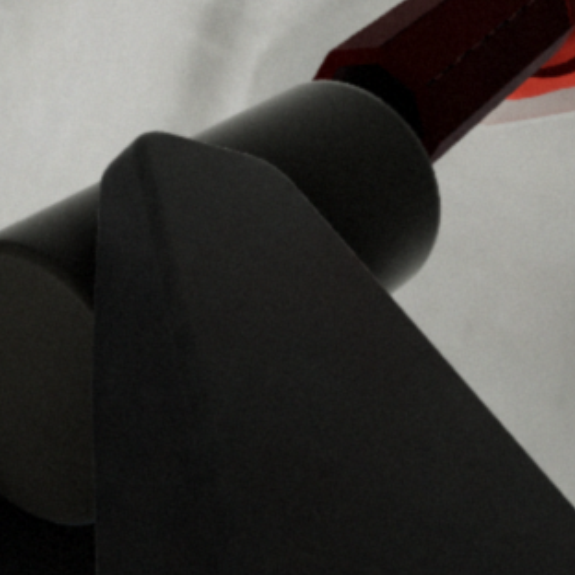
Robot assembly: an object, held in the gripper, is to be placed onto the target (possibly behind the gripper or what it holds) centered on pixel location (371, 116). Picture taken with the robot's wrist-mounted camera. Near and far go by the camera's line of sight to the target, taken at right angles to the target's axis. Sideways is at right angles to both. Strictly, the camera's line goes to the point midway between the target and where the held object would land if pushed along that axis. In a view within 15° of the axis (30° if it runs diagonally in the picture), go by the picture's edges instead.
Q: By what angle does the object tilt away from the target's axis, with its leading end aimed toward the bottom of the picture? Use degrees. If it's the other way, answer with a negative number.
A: 4.7
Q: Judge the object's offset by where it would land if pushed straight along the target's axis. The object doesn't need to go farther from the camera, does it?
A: Yes, it does.
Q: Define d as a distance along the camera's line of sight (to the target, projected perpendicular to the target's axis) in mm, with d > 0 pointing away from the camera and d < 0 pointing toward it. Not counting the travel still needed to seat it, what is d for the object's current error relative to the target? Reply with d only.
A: -3.0
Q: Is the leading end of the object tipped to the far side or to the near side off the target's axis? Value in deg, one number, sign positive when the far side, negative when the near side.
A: 4.4
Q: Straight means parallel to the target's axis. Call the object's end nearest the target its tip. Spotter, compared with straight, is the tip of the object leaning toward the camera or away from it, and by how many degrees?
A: Away from the camera, 4.4°
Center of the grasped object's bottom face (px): [340, 187]
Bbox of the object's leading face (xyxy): [247, 80, 442, 294]
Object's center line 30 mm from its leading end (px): [77, 353]
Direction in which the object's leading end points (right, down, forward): [0.58, -0.22, 0.78]
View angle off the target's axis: 38.4 degrees
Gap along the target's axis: 12.2 mm
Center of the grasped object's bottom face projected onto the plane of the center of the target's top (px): [416, 124]
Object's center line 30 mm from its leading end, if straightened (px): [83, 403]
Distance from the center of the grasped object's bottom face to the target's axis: 4.2 mm
